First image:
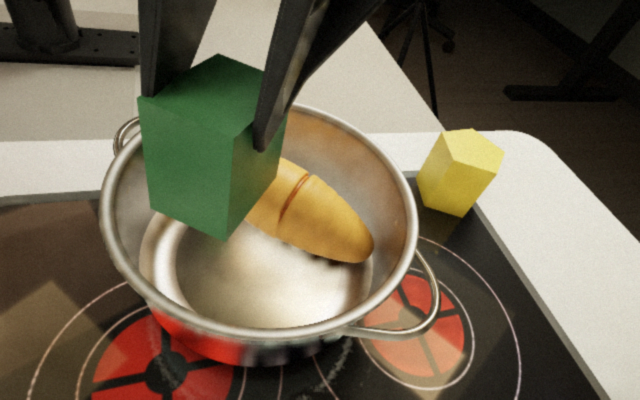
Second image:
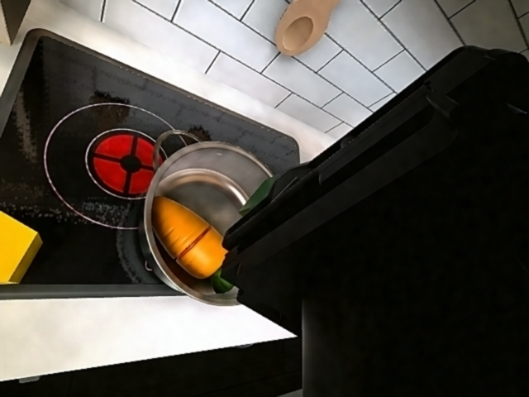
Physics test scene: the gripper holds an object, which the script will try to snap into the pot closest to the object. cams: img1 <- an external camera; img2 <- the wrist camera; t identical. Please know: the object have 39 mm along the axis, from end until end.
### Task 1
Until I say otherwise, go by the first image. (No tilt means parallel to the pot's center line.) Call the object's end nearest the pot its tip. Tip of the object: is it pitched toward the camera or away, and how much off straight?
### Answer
Toward, 5°
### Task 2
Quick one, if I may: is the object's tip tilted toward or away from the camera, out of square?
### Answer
Toward
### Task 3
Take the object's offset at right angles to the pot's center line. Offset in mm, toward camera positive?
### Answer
13.1 mm
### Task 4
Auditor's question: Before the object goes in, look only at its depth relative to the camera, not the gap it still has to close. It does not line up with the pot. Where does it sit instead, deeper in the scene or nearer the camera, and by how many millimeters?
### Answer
Nearer the camera, 13.1 mm
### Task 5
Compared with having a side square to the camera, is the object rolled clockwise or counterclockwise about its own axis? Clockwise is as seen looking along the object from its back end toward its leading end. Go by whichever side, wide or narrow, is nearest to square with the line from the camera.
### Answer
Clockwise
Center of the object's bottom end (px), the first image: (219, 191)
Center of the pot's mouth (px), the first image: (272, 186)
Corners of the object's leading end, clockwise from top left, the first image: (150, 208), (214, 150), (276, 177), (225, 242)
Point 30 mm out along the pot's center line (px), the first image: (281, 126)
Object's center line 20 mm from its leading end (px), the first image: (221, 144)
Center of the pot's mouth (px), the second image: (232, 217)
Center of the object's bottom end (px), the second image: (263, 207)
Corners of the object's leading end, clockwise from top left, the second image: (265, 180), (285, 203), (261, 237), (237, 211)
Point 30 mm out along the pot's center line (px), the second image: (255, 207)
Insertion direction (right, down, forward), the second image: [-0.59, 0.27, 0.76]
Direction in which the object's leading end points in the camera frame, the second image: [-0.55, 0.20, 0.81]
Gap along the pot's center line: 0.0093 m
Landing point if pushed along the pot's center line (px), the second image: (256, 210)
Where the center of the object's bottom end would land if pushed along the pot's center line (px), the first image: (219, 208)
